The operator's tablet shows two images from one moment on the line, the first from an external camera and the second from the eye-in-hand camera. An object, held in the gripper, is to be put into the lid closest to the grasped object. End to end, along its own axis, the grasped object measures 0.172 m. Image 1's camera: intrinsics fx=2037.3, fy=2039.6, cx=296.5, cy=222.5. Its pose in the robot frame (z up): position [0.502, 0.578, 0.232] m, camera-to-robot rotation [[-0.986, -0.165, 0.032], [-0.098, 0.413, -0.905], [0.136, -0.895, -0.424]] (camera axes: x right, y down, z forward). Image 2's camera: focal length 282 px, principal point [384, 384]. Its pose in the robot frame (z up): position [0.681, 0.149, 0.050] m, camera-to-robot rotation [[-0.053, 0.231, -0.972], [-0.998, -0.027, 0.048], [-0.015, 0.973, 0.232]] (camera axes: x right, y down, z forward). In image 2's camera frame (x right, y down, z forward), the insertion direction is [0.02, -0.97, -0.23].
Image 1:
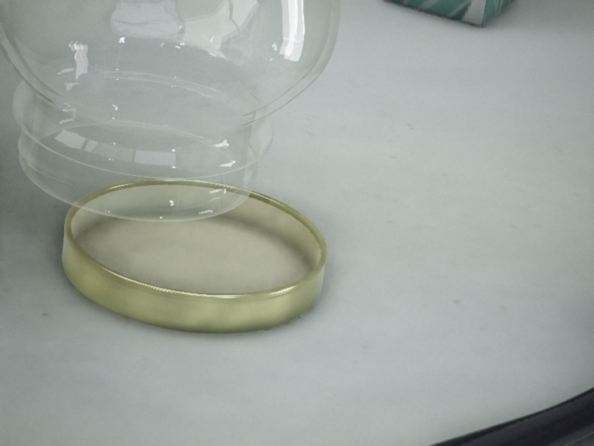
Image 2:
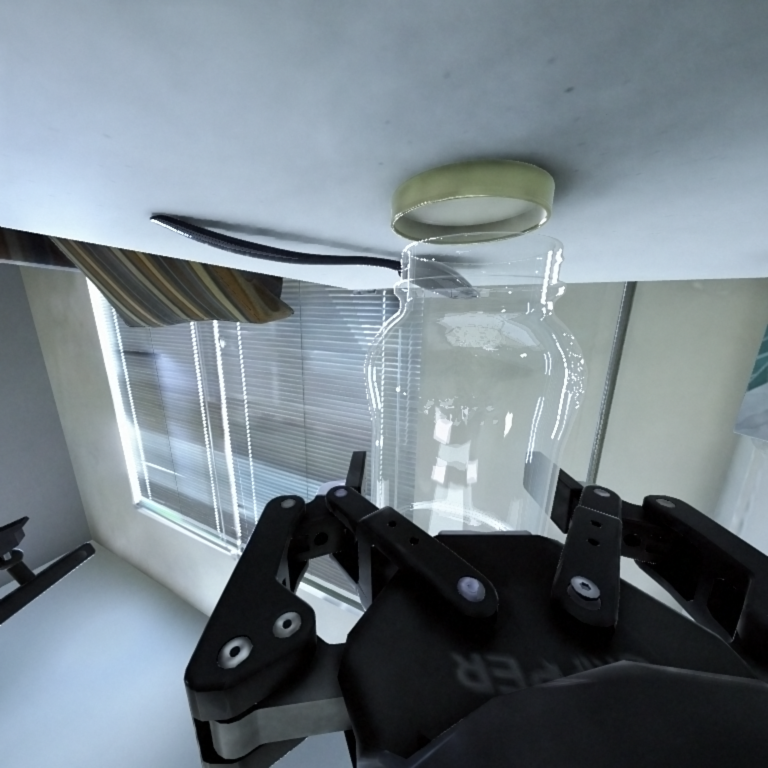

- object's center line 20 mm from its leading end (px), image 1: [146, 96]
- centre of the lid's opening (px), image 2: [465, 226]
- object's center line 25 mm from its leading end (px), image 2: [470, 316]
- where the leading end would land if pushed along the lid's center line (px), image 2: [480, 212]
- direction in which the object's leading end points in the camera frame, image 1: [-0.15, 0.89, 0.43]
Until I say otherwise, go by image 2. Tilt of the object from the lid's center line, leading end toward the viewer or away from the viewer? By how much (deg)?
1° toward
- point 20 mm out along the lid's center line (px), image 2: [461, 274]
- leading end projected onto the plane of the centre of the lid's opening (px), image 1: [131, 219]
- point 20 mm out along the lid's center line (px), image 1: [206, 160]
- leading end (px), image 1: [136, 170]
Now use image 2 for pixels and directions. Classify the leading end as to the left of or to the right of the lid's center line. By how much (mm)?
5.5 mm right
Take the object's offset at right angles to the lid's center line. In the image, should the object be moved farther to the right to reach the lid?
No
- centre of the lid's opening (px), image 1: [197, 233]
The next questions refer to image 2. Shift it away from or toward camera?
Away
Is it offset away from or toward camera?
Toward
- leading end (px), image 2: [476, 251]
